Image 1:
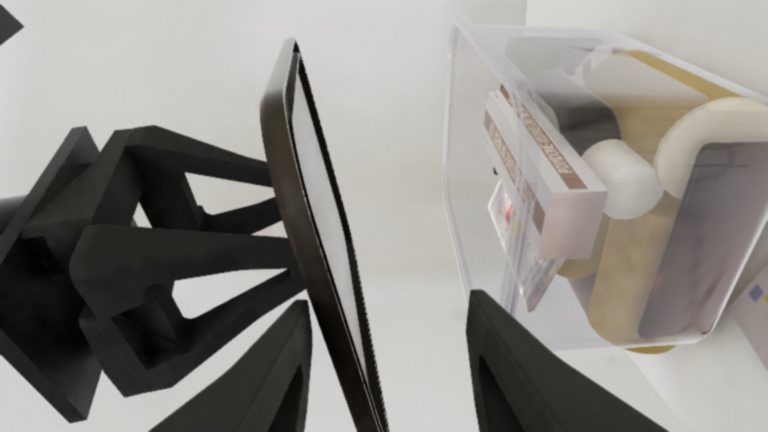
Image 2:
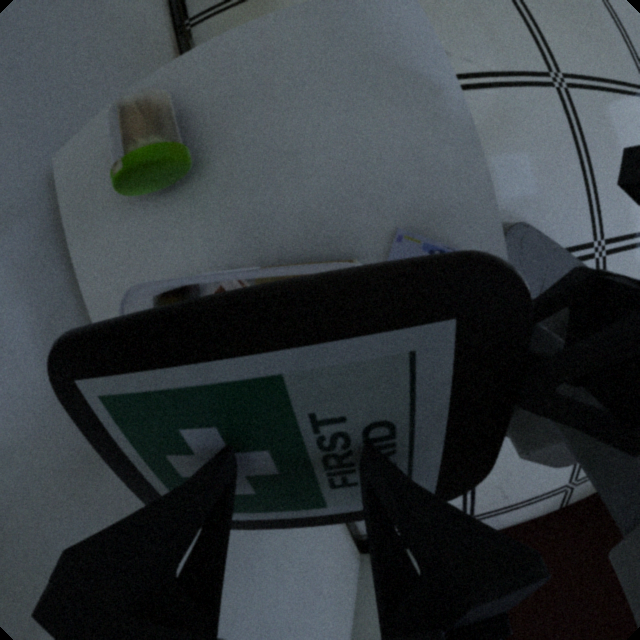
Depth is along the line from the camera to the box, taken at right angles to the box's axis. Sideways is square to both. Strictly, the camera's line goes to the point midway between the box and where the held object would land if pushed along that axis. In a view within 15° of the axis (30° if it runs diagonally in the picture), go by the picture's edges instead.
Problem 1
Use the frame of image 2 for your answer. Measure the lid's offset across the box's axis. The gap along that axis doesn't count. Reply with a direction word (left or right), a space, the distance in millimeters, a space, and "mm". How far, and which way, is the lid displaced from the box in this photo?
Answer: right 35.1 mm

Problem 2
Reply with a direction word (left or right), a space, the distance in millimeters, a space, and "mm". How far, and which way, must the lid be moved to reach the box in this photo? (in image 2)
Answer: left 35.1 mm

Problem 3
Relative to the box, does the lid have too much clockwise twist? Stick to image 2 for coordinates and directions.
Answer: No.

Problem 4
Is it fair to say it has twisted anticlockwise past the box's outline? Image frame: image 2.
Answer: Yes

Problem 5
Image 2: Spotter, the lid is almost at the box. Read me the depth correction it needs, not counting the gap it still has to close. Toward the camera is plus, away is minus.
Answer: -28.6 mm

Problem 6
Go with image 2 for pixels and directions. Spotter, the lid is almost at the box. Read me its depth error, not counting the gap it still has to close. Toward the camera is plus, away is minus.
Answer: +28.6 mm

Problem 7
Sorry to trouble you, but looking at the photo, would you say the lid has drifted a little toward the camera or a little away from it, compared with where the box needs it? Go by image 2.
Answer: toward

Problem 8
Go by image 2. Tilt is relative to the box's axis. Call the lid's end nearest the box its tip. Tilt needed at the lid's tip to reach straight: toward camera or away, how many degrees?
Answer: Away, 3°

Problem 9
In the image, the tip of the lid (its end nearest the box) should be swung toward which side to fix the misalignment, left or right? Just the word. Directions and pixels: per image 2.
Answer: right

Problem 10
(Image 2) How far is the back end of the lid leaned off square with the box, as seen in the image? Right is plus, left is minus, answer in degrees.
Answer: 13°

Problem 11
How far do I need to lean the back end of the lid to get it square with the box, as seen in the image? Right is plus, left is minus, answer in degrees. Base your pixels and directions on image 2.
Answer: -13°
